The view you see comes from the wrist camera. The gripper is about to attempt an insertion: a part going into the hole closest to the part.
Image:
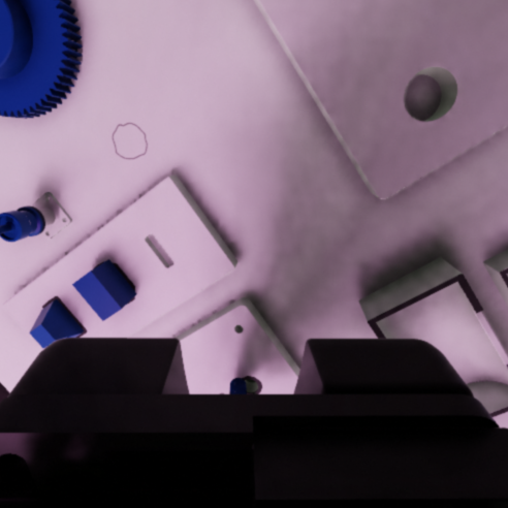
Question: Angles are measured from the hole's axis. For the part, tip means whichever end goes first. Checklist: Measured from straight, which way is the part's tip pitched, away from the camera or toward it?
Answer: The tip is pitched 12.0° away from the camera.

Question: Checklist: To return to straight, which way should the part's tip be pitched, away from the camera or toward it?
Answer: The tip should be pitched 12.0° toward the camera.

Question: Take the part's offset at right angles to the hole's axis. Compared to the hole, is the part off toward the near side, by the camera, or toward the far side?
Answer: Toward the near side, 3 mm.

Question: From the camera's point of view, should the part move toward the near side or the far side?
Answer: Toward the far side.

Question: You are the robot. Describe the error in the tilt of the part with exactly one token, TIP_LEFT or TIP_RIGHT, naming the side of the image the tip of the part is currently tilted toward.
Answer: TIP_LEFT
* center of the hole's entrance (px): (249, 386)
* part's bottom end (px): (238, 384)
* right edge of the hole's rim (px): (258, 388)
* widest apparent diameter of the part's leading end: 16 px
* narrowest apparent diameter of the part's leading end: 15 px
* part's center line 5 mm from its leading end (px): (238, 390)
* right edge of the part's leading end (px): (246, 386)
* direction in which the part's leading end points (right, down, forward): [-0.02, -0.12, 0.99]
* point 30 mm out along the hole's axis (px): (241, 433)
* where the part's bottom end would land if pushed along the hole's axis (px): (239, 379)
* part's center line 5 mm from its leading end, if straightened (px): (236, 391)
